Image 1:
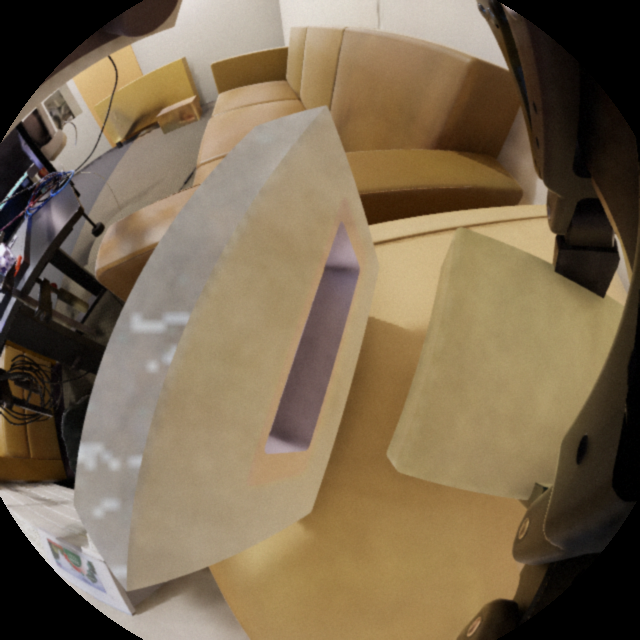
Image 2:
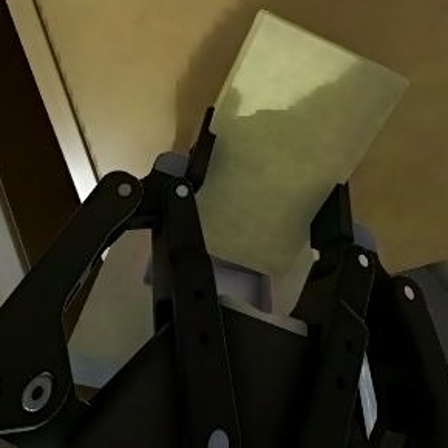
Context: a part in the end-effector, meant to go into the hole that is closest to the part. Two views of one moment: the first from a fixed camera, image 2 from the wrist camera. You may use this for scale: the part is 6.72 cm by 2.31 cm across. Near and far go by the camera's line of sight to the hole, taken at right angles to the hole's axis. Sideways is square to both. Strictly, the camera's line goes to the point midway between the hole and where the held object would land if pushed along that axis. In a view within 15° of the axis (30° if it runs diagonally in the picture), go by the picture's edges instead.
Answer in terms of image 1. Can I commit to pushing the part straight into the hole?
No. Tilt the part's rear end 10° up in the image and 9° towards the camera, pivoting on its leading end. Move the part 3.9 mm down in the image. Then guide it straight in.
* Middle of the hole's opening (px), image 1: (324,337)
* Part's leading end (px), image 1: (429,339)
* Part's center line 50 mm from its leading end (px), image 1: (565,386)
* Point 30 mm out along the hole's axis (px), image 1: (424,353)
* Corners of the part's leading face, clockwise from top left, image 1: (457,223), (393,471), (383,456), (440,266)
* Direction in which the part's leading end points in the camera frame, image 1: [-0.91, -0.30, 0.29]
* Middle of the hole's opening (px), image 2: (211,272)
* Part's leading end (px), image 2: (222,241)
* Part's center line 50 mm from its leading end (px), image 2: (265,164)
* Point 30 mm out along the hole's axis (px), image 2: (227,240)
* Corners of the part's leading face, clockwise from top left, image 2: (166,204), (275,245), (283,282), (156,238)
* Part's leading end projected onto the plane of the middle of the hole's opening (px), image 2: (205,275)
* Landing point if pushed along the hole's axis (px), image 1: (325,324)

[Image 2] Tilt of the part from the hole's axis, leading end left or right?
Left

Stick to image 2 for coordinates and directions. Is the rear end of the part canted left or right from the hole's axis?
Right
